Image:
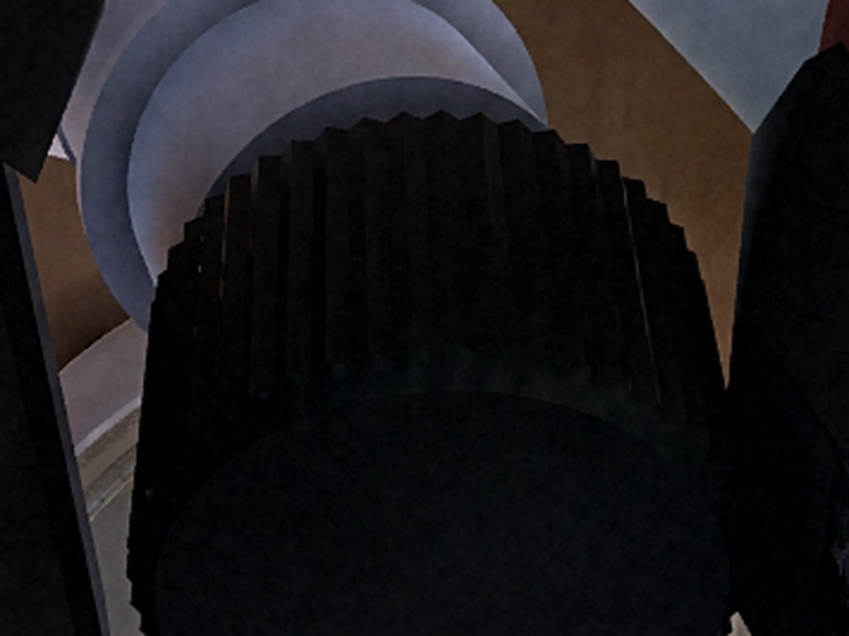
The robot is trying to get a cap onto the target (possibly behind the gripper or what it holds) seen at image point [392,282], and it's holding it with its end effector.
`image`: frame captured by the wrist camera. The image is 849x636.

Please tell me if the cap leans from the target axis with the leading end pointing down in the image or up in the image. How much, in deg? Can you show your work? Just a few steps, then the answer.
Leading end at (429, 332)
10 mm back along its center line: (435, 460)
If it were straight, that would be at (482, 416)
The difference has a component of 44.5 px down in the image
At about 16.72 px/mm, that's 44.5 / 16.72 = 2.7 mm
Its rear end leans asin(2.7 / 10) = 16° that way, so its leading end points up in the image
Answer: Up, 16 degrees

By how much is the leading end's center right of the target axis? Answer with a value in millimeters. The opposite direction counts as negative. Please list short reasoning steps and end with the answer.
Leading end at (429, 332), target at (392, 282)
Gap along the axis ≈ 7.0 mm
Pushed straight on, it lands at (396, 281)
Its miss has a component of 3.7 px right
Scale that way ≈ 16.38 px/mm
Offset = 3.7 / 16.38 = 0.2 mm
Answer: +0.2

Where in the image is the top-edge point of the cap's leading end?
(432, 109)

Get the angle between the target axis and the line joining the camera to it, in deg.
30 degrees

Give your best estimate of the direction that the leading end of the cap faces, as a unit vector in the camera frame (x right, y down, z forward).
[-0.03, -0.59, 0.81]

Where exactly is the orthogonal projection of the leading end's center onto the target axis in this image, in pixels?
(425, 334)
